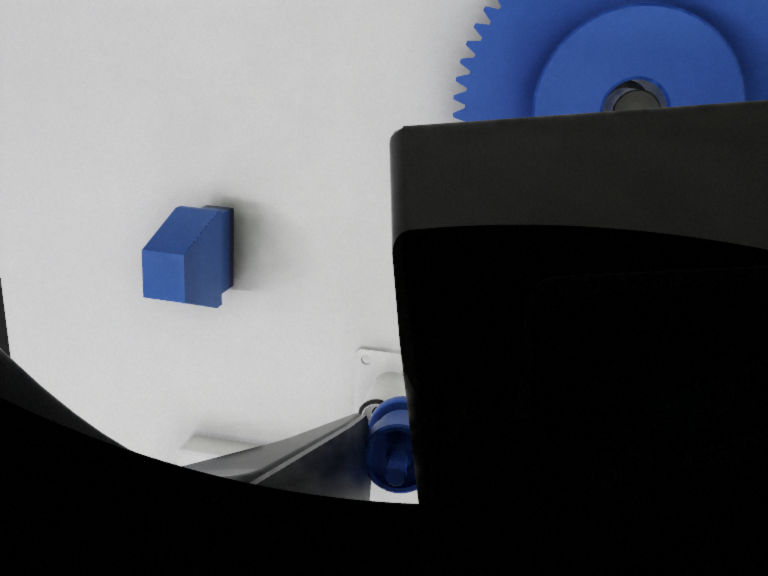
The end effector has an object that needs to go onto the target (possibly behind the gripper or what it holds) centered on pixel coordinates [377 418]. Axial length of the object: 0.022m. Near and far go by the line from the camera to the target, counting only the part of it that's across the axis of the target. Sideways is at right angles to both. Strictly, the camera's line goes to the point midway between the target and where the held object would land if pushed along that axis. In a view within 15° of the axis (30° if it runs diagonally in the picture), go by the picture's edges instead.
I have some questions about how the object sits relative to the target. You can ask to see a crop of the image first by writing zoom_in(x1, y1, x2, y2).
zoom_in(320, 330, 510, 520)
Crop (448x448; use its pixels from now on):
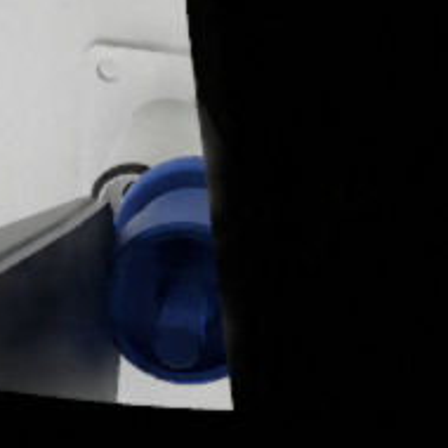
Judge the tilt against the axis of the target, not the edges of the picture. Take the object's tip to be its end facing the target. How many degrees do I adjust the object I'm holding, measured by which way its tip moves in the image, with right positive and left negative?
4°
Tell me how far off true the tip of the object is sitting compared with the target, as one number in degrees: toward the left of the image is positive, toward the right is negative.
4°
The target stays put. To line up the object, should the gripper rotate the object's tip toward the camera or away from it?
Rotate the tip 9° toward the camera.
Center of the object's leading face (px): (198, 234)
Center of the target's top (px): (135, 209)
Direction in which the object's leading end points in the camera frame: [0.10, -0.17, 0.98]
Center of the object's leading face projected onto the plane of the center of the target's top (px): (201, 228)
